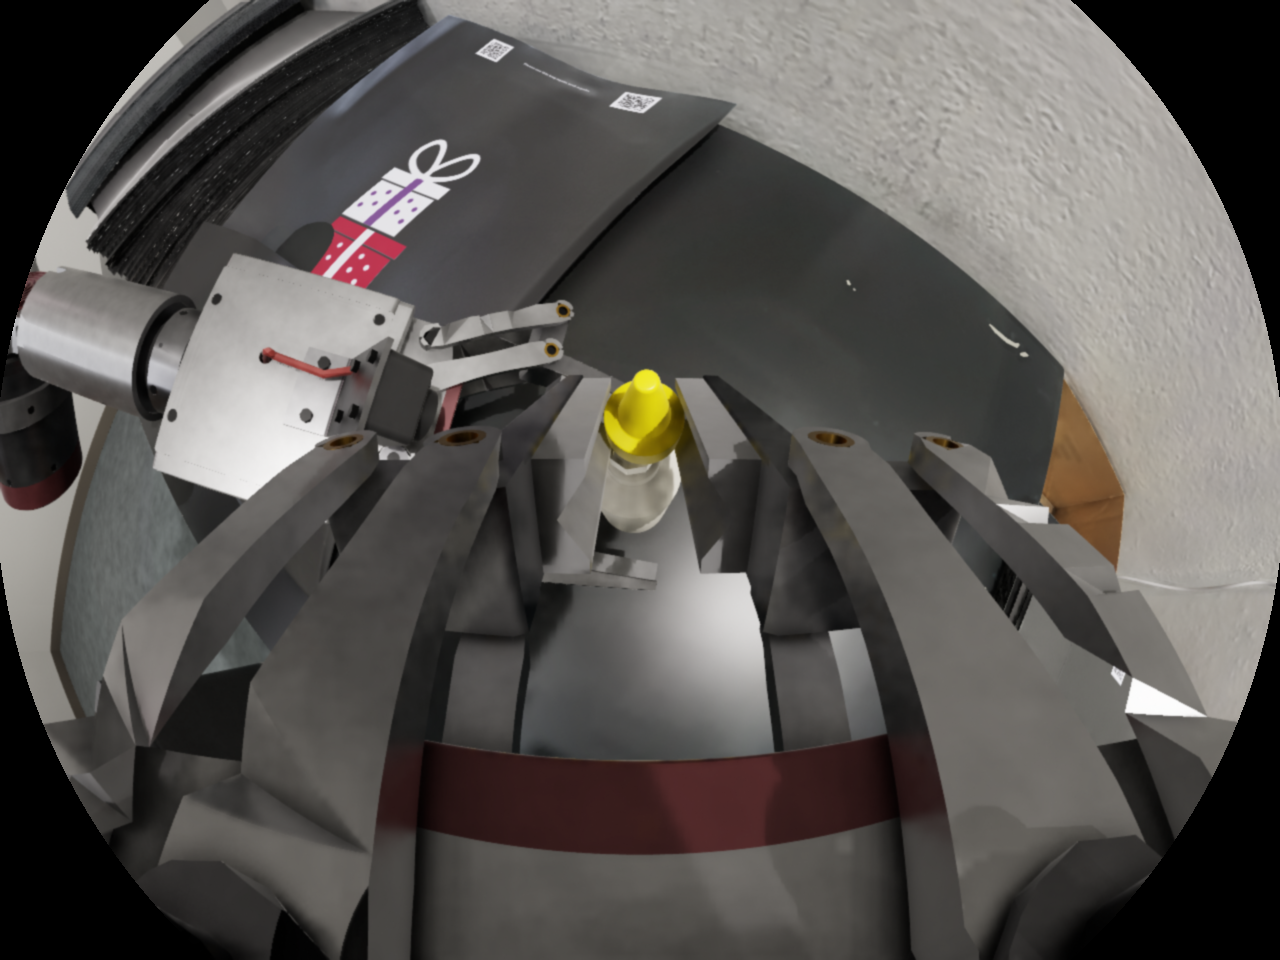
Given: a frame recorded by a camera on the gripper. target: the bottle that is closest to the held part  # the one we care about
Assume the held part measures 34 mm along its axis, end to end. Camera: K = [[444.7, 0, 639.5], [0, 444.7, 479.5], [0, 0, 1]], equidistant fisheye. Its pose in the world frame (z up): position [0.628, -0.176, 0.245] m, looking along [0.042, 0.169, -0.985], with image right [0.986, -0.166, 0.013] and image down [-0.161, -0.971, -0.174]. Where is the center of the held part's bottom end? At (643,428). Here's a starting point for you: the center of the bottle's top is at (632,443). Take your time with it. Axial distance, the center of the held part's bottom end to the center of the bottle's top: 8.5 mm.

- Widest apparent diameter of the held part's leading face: 74 px
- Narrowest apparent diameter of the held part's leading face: 71 px
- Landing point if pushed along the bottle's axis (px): (642,437)
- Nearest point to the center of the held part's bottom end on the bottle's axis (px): (632,435)
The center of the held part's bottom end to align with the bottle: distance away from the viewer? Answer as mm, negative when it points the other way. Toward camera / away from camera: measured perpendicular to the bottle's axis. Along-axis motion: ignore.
-1.9
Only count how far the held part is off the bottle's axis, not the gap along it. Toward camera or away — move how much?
1.9 mm toward the camera.
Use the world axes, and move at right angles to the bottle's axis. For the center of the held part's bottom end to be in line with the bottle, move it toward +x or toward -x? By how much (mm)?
-x, 3.2 mm
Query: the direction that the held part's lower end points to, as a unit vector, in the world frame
[0.00, 0.00, -1.00]
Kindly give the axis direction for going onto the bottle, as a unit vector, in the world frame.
[0.00, 0.00, -1.00]
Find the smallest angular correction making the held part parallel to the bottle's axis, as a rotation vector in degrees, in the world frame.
[0, 0, 0]
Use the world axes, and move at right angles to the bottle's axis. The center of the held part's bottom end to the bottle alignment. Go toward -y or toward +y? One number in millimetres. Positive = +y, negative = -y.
-1.3
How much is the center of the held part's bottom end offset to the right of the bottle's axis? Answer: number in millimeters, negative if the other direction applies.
2.9
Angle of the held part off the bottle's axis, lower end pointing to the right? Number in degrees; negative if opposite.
0
